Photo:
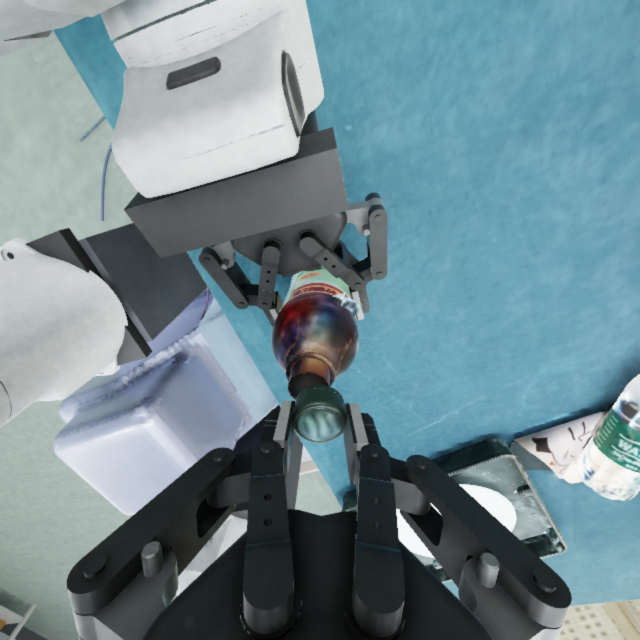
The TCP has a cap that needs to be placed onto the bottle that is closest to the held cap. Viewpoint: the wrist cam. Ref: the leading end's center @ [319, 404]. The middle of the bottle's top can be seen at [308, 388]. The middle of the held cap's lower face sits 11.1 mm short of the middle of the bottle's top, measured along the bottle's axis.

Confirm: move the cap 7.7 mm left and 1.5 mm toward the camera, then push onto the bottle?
Not yet. Swing the cap's rear end 3.1° left, pivoting on its leading end. Then make that move, and guide it straight on.
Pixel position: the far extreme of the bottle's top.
[307, 404]
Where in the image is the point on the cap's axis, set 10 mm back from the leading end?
[319, 417]
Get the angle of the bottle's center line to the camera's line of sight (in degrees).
40.1
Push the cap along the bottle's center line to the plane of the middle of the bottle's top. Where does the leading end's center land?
[320, 391]
